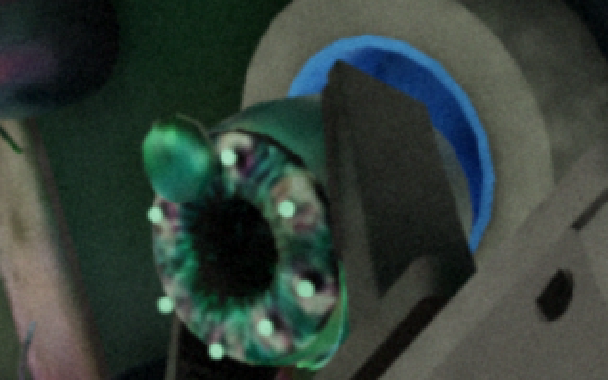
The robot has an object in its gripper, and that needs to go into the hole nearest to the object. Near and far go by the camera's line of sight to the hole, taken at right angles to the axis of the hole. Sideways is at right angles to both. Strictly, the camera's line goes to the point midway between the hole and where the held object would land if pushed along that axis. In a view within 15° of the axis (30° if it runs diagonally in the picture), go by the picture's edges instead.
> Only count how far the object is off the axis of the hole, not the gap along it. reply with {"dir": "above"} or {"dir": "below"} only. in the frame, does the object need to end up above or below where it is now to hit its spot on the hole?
{"dir": "above"}
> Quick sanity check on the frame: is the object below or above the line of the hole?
Below
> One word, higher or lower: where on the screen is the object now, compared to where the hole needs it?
lower
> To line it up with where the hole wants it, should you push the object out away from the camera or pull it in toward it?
Push out
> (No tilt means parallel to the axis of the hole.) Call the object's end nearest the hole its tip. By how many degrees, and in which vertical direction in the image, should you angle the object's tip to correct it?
5° up
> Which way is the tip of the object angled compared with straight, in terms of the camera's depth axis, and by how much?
Away from the camera, 6°
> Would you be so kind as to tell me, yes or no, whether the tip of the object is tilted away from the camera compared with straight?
Yes
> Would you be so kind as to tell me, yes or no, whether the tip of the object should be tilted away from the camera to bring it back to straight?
No
